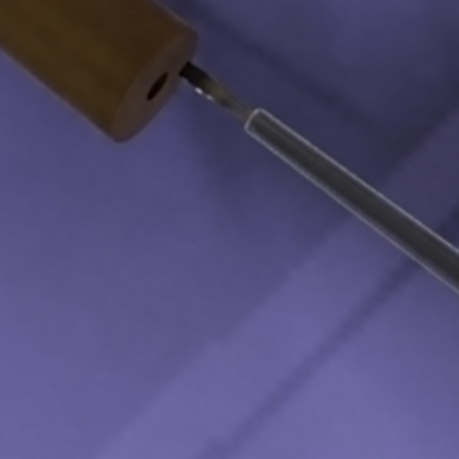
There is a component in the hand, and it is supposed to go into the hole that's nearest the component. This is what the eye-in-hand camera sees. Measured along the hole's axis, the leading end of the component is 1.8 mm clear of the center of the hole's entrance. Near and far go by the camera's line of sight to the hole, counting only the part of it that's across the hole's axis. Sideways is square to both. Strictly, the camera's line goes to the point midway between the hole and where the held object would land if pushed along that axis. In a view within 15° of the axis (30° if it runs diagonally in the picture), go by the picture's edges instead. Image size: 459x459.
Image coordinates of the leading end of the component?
(183, 67)

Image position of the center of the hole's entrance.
(157, 86)

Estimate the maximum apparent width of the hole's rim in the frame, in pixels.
35

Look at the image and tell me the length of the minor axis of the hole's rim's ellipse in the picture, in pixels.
9

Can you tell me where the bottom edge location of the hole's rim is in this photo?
(147, 100)

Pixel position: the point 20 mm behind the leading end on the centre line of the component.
(280, 139)

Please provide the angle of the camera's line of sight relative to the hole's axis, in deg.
75

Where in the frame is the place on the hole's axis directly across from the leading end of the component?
(166, 92)

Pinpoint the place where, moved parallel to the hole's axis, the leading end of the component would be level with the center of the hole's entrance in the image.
(174, 61)

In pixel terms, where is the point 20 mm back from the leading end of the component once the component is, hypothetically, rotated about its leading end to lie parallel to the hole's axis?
(280, 139)

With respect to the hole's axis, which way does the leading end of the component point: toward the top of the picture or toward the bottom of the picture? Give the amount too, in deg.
0°

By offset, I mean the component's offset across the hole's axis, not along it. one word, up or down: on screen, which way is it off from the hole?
up

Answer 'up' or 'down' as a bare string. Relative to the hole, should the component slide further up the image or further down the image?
down

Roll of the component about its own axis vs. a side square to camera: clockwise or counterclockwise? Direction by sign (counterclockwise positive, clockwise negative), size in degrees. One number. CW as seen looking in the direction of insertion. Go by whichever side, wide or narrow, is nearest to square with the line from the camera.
-12
